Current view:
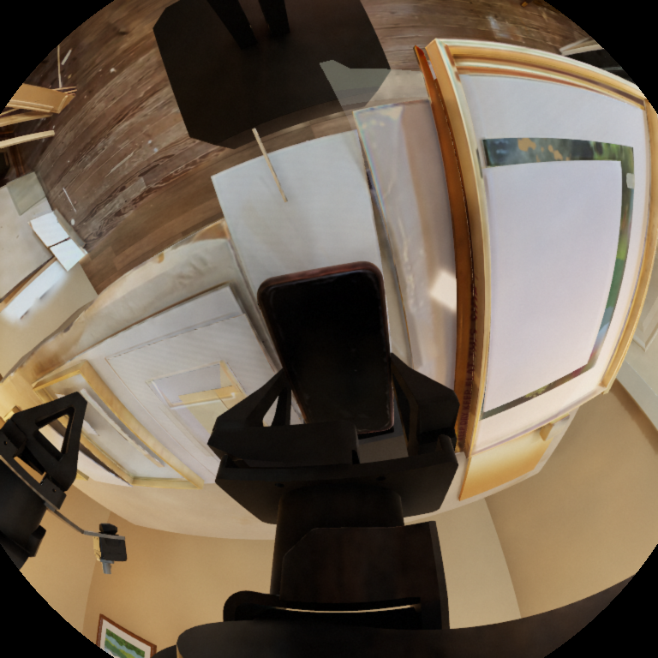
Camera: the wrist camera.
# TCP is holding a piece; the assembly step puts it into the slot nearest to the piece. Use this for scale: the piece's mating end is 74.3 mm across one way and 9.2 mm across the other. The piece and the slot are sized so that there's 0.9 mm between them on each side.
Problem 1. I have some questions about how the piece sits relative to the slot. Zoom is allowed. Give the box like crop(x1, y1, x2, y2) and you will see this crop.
crop(210, 220, 490, 500)
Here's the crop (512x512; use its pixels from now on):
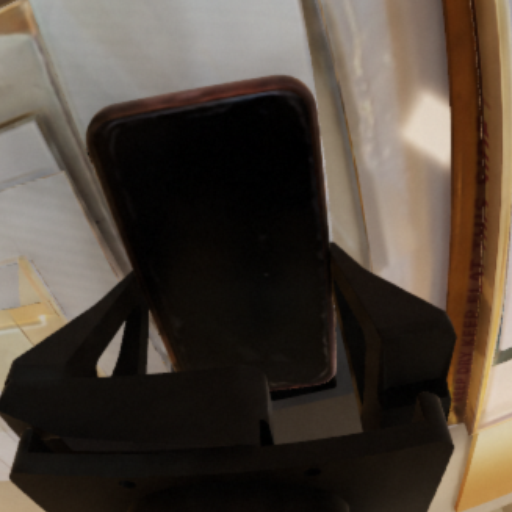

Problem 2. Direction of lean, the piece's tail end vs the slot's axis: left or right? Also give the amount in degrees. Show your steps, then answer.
Leading end at [261, 386]
50 mm back along its center line: [244, 319]
If it were straight, that would be at [235, 321]
The difference has a component of 9.4 px right
At about 2.4 px/mm, that's 9.4 / 2.4 = 3.9 mm
Its tail end leans asin(3.9 / 50) = 4° that way, so its leading end points left
Answer: 4 degrees right

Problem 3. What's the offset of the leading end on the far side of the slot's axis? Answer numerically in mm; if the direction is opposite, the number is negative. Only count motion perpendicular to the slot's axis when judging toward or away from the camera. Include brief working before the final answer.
Leading end at [261, 386], slot at [265, 393]
Gap along the axis ≈ 20.1 mm
Pushed straight in, it lands at [269, 406]
Its miss has a component of 13.6 px to the near side
Scale that way ≈ 1.54 px/mm
Offset = 13.6 / 1.54 = 8.8 mm
Answer: -8.8

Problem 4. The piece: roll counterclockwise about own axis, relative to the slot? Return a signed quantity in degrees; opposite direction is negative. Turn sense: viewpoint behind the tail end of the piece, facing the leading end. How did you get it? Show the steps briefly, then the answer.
Across its leading end, its midline runs from [199, 391] to [324, 378]
Matched to the slot, that would run from [199, 394] to [323, 376]
So it's rolled about 3° clockwise
Answer: -3

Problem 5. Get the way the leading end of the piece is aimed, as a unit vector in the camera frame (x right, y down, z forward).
[0.20, 0.82, 0.54]
